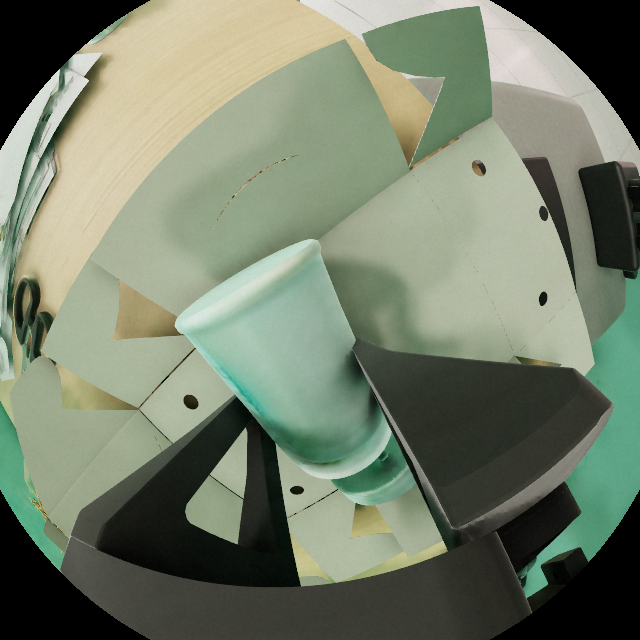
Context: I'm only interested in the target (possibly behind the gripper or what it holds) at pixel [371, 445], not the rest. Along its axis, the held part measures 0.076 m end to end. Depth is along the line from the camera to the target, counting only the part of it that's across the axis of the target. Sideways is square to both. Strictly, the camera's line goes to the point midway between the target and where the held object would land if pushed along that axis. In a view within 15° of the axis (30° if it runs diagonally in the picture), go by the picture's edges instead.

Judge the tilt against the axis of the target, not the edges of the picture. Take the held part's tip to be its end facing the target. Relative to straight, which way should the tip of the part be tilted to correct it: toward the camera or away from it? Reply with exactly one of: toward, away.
toward
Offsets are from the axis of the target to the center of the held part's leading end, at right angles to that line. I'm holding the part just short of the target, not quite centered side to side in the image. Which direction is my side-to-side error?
Leftward.
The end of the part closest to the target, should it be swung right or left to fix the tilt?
It should be swung right.
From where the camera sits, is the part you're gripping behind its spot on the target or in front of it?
Behind
